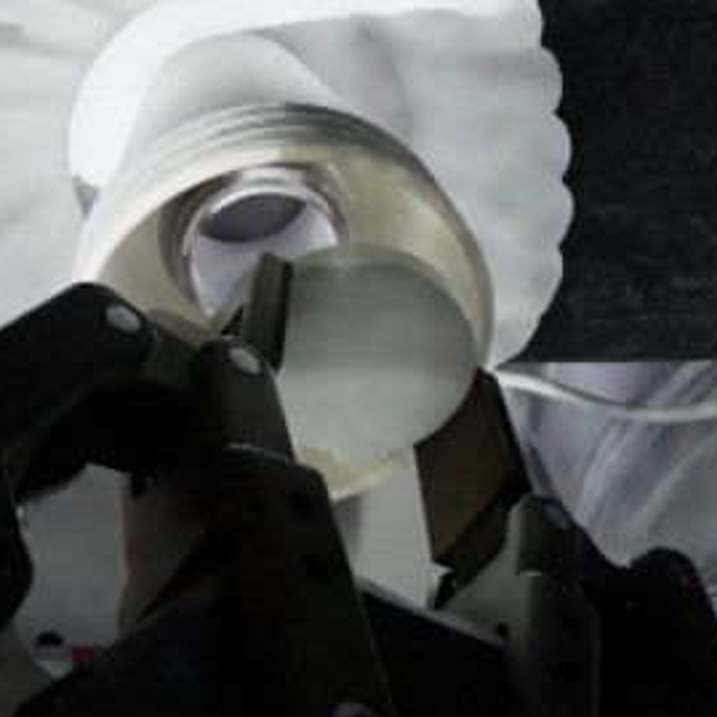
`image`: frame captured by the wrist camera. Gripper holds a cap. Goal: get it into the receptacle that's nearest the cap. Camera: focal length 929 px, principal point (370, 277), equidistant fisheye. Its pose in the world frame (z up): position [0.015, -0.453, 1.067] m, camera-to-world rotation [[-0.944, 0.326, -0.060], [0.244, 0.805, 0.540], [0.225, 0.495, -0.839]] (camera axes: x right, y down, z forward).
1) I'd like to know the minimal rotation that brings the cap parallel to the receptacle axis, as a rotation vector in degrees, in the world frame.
[-4, -12, 0]
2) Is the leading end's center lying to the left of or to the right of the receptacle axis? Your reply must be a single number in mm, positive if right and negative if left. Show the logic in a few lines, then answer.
Leading end at (358, 343), receptacle at (287, 351)
Gap along the axis ≈ 6.6 mm
Pushed straight in, it lands at (350, 324)
Its miss has a component of 68.9 px right
Scale that way ≈ 5.14 px/mm
Offset = 68.9 / 5.14 = 13.4 mm
Final answer: 13.4
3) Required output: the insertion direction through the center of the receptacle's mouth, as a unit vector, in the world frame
[0.00, 0.00, -1.00]
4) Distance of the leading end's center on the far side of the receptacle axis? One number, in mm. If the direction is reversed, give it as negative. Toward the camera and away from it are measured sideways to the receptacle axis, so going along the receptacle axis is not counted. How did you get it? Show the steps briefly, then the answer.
Leading end at (358, 343), receptacle at (287, 351)
Gap along the axis ≈ 6.6 mm
Pushed straight in, it lands at (350, 324)
Its miss has a component of 5.4 px to the near side
Scale that way ≈ 4.2 px/mm
Offset = 5.4 / 4.2 = 1.3 mm
Final answer: -1.3
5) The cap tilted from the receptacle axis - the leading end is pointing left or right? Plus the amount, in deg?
right, 12°
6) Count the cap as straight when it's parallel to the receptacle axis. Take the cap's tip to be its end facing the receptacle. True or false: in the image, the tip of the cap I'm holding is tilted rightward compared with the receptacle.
True
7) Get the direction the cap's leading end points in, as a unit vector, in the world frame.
[-0.20, 0.06, -0.98]
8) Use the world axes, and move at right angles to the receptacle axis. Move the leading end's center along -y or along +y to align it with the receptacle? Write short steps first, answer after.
Move right ≈ -13.4 mm, along [-1.00, 0.02, 0.00]
Move to the far side ≈ 1.3 mm, along [0.02, 1.00, 0.00]
y: -13.4 × 0.02 + 1.3 × 1.0 = 1.0 mm
Final answer: +y
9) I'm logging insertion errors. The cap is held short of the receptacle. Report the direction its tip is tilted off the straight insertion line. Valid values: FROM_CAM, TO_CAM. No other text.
FROM_CAM
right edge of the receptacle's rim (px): (479, 288)
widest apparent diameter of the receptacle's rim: 402 px
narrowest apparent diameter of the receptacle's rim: 331 px
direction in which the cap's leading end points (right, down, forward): [-0.02, -0.50, 0.87]
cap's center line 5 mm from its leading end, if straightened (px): (363, 358)
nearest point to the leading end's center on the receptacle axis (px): (292, 370)
